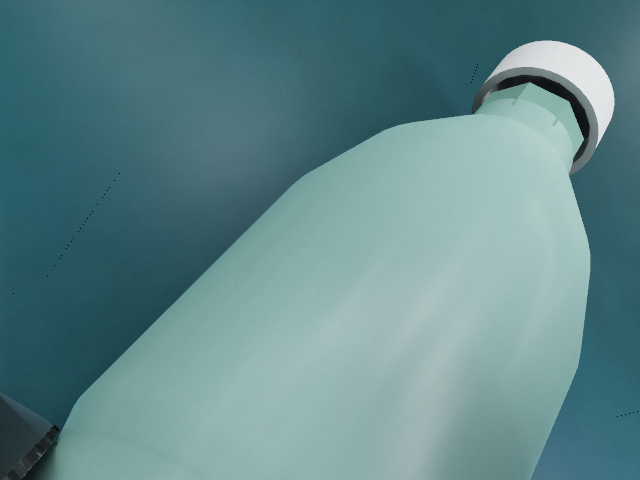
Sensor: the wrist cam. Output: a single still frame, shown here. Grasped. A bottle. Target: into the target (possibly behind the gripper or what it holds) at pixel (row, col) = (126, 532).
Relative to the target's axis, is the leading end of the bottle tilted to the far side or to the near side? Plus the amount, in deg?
Far side, 1 degree
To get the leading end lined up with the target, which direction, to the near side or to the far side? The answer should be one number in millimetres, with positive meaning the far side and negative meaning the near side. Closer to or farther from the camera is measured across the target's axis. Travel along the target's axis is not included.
1
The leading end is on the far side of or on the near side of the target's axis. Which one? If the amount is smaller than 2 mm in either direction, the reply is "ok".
ok
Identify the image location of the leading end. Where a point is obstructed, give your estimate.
[529, 131]
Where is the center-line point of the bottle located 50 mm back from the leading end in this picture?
[442, 258]
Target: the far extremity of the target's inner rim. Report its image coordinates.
[507, 164]
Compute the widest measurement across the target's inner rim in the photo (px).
113 px
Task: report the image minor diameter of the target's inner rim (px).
95 px
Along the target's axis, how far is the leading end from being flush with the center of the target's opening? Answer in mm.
3 mm
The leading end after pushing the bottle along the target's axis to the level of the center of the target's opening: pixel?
[533, 124]
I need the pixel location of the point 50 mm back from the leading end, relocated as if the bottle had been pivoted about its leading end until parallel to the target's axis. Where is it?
[443, 262]
